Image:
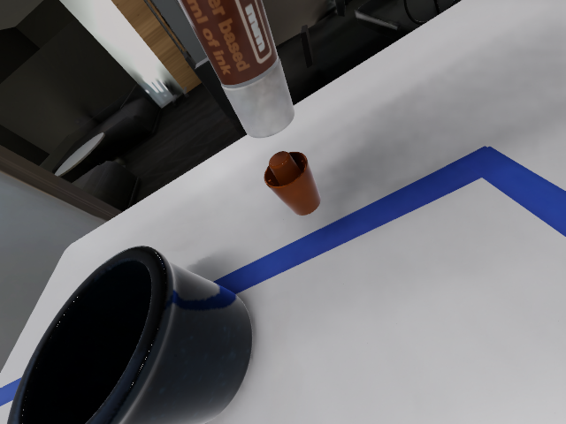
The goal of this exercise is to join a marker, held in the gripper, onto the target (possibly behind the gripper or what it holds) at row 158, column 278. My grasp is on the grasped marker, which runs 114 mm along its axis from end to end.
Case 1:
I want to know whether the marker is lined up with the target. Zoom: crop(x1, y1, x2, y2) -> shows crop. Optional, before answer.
crop(140, 10, 350, 220)
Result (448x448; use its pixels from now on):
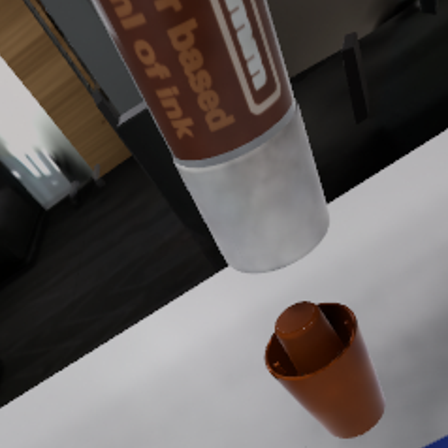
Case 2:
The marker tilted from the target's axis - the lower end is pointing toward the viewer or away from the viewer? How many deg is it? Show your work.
Lower end at (276, 236)
20 mm back along its center line: (220, 96)
If it were straight, that would be at (201, 103)
The difference has a component of 3.4 px toward the viewer
At about 1.93 px/mm, that's 3.4 / 1.93 = 1.8 mm
Its upper end leans asin(1.8 / 20) = 5° that way, so its lower end points away from the viewer
Answer: Away, 5°
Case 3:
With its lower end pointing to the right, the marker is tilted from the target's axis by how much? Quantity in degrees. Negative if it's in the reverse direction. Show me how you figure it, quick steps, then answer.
Lower end at (276, 236)
20 mm back along its center line: (220, 96)
If it were straight, that would be at (201, 103)
The difference has a component of 18.9 px to the right
At about 8.12 px/mm, that's 18.9 / 8.12 = 2.3 mm
Its upper end leans asin(2.3 / 20) = 7° that way, so its lower end points to the left
Answer: -7
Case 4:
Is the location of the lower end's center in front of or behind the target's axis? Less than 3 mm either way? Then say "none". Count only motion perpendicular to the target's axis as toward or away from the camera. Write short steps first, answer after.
Lower end at (276, 236), target at (294, 317)
Gap along the axis ≈ 12.0 mm
Pushed straight on, it lands at (308, 293)
Its miss has a component of 12.7 px away from the viewer
Scale that way ≈ 3.24 px/mm
Offset = 12.7 / 3.24 = 3.9 mm
Answer: Behind
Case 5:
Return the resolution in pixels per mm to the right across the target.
5.8
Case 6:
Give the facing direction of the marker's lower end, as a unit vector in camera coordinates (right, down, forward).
[0.30, 0.53, 0.79]
